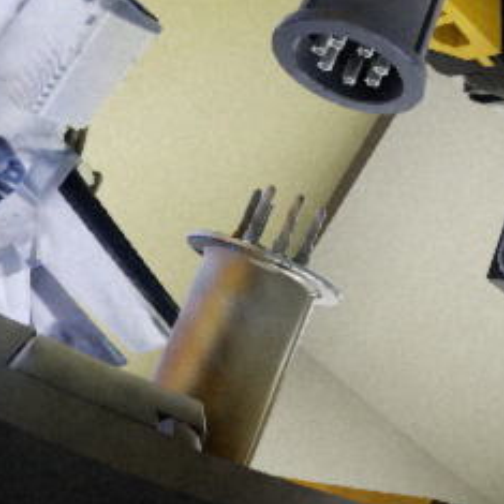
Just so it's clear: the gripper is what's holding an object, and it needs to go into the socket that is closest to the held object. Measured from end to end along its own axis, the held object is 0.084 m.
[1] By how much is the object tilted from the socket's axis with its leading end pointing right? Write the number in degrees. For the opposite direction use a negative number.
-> 0

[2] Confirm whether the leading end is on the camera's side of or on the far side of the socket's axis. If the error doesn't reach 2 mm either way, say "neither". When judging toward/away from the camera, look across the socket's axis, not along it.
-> Far side

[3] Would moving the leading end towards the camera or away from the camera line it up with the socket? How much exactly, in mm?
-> 6.6 mm towards

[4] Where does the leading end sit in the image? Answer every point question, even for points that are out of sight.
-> [291, 202]

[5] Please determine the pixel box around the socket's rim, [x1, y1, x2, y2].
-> [292, 34, 401, 103]

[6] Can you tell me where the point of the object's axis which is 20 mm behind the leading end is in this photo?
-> [248, 305]

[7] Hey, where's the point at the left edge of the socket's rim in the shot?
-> [292, 48]

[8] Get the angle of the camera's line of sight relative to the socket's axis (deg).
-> 61

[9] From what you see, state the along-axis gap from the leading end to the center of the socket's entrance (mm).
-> 25.2

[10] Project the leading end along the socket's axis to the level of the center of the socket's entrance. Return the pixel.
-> [340, 86]
